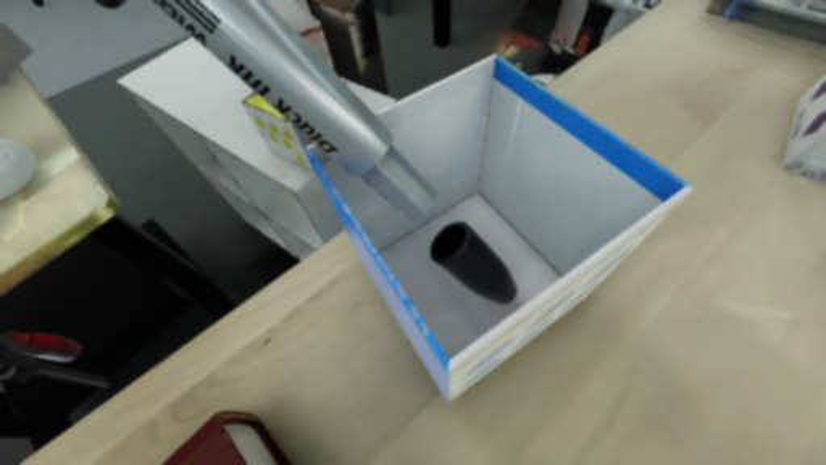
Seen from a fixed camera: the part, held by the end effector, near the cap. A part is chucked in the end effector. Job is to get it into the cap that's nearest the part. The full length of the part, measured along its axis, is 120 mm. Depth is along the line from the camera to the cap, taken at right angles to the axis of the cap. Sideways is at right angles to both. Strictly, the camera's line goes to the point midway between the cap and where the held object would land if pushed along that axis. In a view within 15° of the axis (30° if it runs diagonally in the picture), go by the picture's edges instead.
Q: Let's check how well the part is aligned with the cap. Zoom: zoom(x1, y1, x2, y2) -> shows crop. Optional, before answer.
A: zoom(310, 70, 530, 290)
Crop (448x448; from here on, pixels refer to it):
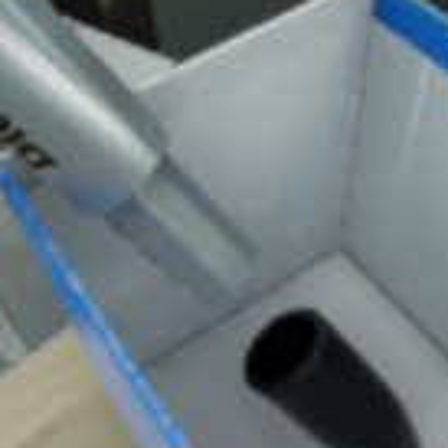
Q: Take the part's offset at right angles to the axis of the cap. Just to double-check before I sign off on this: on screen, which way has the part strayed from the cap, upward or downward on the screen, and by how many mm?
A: Upward, 3.1 mm
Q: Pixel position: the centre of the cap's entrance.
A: (282, 348)
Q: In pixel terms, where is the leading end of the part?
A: (226, 274)
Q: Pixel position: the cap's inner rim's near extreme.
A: (301, 367)
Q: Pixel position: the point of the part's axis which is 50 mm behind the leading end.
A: (29, 86)
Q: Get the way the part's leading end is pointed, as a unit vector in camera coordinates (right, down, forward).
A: [0.64, 0.56, 0.52]
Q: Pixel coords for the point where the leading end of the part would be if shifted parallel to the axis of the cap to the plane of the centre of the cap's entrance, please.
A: (292, 338)
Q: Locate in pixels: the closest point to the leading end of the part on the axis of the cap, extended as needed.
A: (215, 286)
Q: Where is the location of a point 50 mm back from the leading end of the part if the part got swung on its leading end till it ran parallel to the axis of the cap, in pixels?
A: (29, 86)
